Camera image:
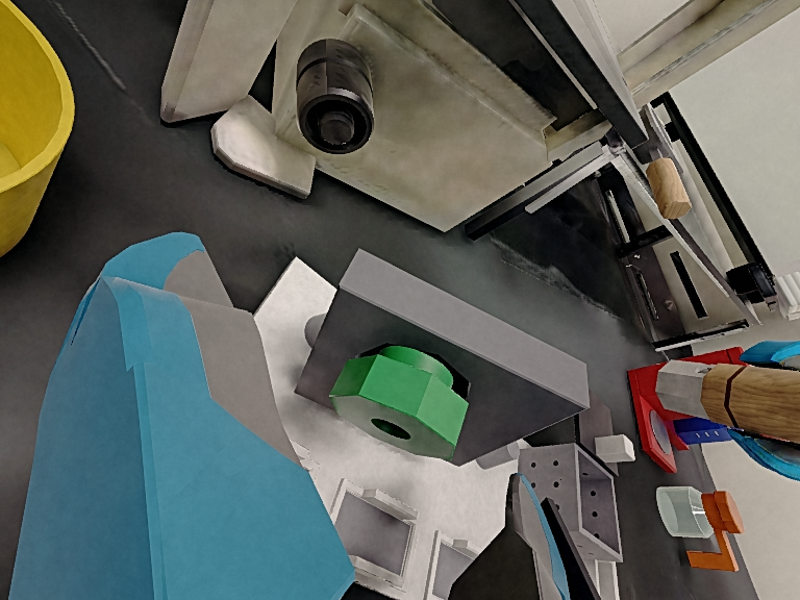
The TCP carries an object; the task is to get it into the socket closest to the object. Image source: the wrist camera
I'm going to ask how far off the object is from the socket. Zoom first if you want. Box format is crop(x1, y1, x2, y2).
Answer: crop(280, 220, 540, 480)
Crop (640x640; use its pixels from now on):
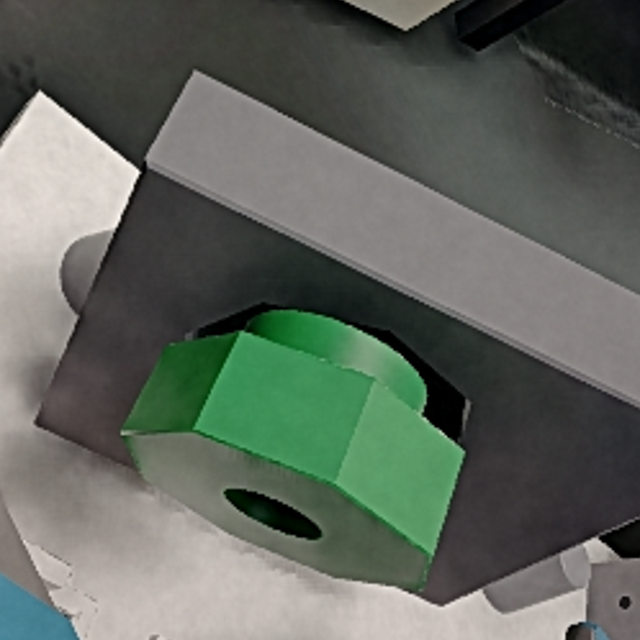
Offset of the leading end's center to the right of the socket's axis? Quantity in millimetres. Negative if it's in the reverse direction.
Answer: 0.3
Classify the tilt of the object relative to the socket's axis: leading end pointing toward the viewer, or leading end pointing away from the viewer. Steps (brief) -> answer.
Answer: If it were straight, the object would be seen about 58° from end-on
It's seen about 66° from end-on
Its rear end leans 66 - 58 = 8° away from the viewer, so its leading end points toward the viewer
=> toward
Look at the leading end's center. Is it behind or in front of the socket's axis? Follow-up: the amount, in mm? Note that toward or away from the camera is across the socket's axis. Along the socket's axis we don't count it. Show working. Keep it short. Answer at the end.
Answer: Leading end at (334, 364), socket at (322, 399)
Gap along the axis ≈ 4.4 mm
Pushed straight in, it lands at (341, 339)
Its miss has a component of 62.6 px toward the viewer
Scale that way ≈ 3.42 px/mm
Offset = 62.6 / 3.42 = 18.3 mm
=> 18.3 mm in front
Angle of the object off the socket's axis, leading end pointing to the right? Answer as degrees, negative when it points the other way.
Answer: 6
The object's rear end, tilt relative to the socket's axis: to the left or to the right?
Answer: left
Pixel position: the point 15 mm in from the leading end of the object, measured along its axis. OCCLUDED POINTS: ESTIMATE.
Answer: (295, 458)
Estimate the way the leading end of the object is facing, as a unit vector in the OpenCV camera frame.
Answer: [0.38, -0.76, 0.53]
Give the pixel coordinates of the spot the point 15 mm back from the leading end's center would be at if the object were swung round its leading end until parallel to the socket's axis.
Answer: (307, 456)
